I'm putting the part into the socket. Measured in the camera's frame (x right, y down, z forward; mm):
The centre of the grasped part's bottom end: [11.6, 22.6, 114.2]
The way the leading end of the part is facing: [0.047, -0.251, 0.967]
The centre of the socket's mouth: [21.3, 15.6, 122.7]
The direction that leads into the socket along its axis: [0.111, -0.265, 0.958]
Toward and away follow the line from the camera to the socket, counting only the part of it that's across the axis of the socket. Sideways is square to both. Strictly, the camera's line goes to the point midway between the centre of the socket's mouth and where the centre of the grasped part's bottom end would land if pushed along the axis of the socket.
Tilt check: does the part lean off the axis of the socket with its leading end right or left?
Left
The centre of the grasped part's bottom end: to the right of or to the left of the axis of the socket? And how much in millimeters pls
8.9 mm left
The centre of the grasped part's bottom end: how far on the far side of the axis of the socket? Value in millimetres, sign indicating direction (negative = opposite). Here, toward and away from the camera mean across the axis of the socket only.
+3.8
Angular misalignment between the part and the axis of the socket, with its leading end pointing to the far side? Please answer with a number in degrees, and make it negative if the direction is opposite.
+1
